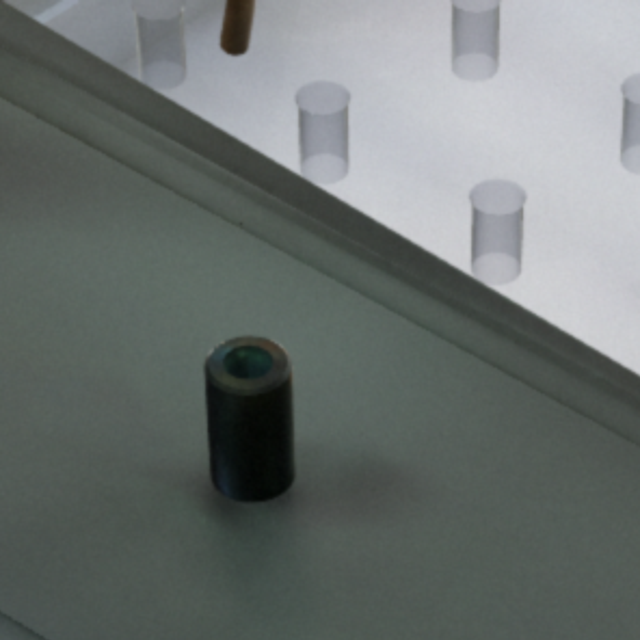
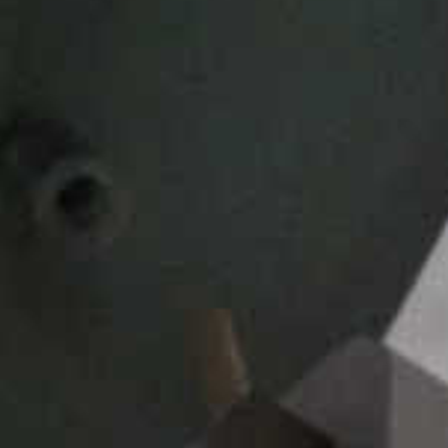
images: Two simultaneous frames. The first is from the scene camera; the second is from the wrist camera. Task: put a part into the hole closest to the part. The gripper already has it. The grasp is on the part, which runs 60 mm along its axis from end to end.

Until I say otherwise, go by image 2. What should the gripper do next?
Swing the part's back end 6° right and 11° up in the image, pivoting on its leading end. Shift the part 1.6 mm left. Then push it straight in.
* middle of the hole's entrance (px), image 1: [248, 362]
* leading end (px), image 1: [233, 46]
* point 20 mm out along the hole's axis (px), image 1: [240, 191]
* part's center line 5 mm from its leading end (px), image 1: [240, 5]
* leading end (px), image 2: [209, 321]
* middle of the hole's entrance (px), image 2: [83, 203]
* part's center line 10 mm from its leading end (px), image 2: [230, 398]
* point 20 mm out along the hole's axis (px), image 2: [137, 271]
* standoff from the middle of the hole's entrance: 34.4 mm
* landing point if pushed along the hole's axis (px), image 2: [102, 195]
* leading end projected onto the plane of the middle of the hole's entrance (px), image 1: [247, 350]
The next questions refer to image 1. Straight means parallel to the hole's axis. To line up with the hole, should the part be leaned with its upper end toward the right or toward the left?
Its upper end should be leaned toward the left.
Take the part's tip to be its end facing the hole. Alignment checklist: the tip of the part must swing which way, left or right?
right
